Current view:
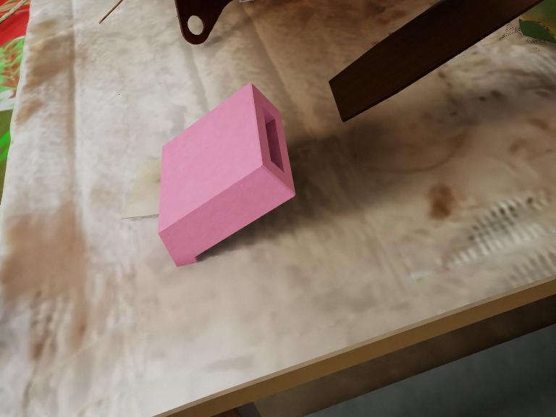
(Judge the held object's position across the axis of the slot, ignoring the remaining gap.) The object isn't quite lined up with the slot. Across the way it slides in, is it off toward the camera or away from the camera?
away

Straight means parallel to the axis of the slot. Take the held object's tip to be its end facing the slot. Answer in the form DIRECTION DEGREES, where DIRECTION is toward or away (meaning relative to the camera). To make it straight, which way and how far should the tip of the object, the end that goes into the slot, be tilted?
toward 3

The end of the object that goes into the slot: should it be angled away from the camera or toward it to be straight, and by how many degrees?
Toward the camera, 3°
